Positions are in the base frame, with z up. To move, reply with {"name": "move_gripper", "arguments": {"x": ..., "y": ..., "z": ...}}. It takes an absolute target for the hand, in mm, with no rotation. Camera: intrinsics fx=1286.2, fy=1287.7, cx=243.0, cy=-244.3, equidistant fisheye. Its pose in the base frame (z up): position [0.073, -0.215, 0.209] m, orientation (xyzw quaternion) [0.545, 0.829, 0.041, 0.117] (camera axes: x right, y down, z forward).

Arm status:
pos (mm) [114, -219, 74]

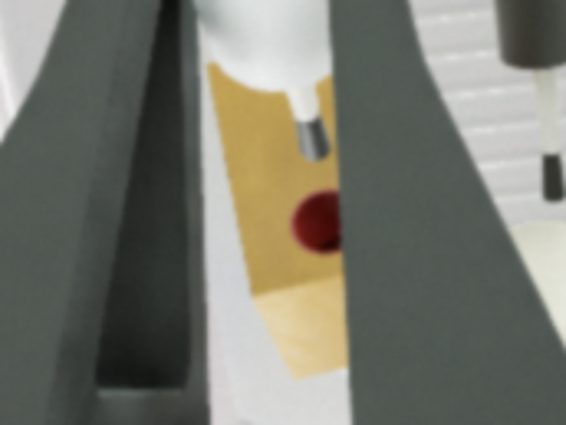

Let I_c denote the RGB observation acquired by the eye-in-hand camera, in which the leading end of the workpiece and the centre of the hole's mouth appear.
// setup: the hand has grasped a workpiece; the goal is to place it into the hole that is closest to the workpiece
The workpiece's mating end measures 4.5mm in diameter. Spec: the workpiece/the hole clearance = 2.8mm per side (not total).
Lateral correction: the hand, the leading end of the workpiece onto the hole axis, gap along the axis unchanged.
{"name": "move_gripper", "arguments": {"x": 116, "y": -219, "z": 76}}
